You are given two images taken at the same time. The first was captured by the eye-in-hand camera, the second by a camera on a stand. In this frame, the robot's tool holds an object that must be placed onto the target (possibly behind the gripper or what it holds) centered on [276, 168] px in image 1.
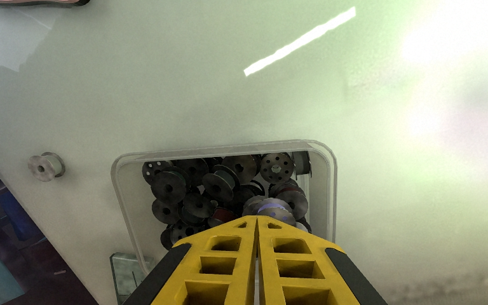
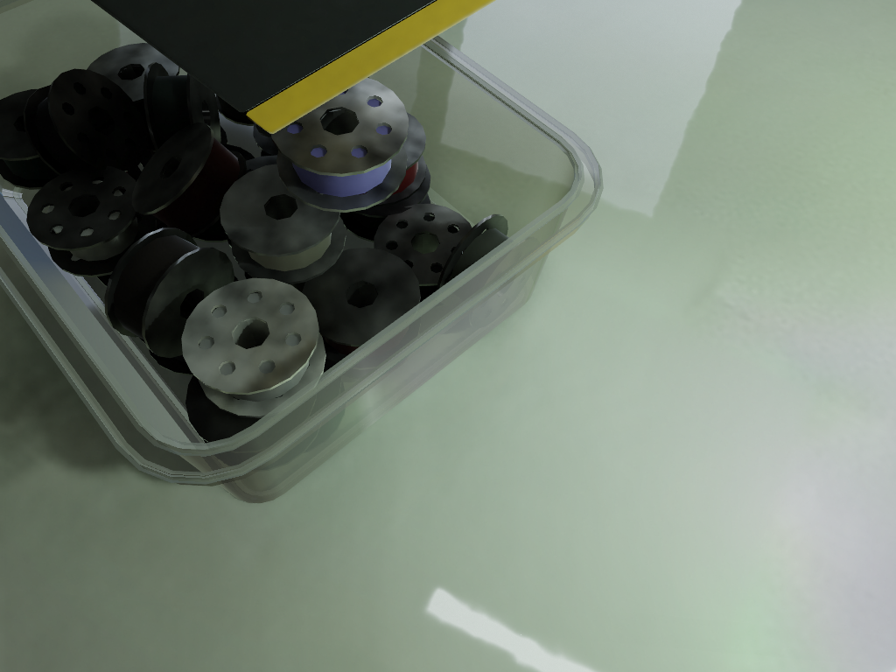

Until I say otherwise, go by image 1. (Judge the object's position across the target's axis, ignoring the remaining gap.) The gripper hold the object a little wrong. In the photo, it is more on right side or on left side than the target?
Left side
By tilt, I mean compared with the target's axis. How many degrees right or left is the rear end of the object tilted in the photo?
4° right.
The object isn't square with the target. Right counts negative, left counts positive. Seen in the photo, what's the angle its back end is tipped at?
-4°
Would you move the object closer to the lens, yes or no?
Yes
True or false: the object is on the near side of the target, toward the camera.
False
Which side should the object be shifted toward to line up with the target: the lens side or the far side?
the lens side
